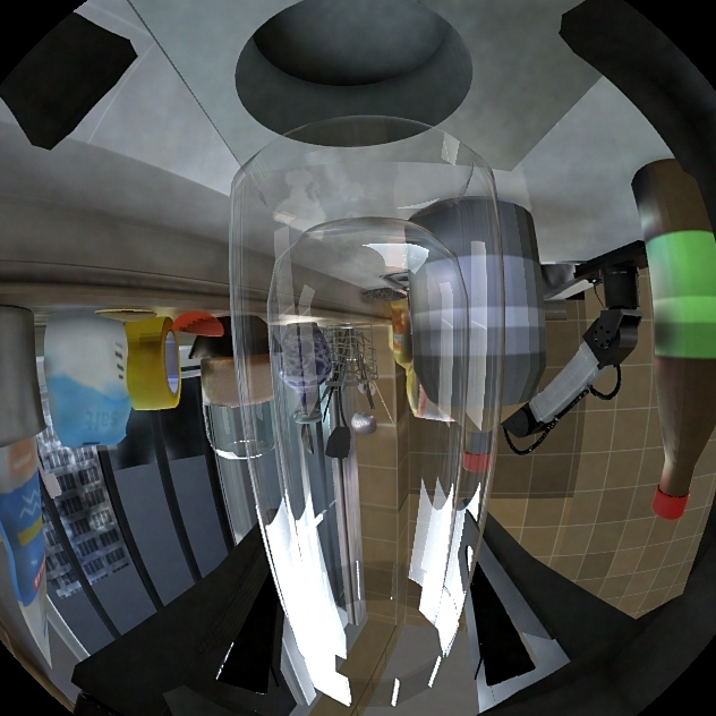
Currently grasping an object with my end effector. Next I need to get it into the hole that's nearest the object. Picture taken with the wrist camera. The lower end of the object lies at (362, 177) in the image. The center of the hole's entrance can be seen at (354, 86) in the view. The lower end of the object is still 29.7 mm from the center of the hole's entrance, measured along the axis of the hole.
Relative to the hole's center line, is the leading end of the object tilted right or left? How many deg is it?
right, 1°

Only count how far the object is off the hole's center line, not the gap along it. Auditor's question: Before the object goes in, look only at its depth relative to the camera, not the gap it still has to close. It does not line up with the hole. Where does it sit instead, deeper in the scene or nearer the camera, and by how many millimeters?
Deeper in the scene, 2.7 mm

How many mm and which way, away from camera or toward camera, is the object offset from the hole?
2.7 mm away from the camera.

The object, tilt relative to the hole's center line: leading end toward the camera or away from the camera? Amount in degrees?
toward, 5°

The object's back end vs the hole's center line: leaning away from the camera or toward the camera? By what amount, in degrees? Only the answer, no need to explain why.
away, 5°

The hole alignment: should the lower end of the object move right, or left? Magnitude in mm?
0.0 mm

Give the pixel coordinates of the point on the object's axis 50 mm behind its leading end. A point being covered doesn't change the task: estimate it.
(370, 389)

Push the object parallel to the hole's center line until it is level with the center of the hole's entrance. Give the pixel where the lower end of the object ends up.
(355, 92)

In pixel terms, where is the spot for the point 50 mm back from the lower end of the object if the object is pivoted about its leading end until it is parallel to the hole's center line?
(374, 393)

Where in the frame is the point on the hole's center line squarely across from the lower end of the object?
(361, 171)
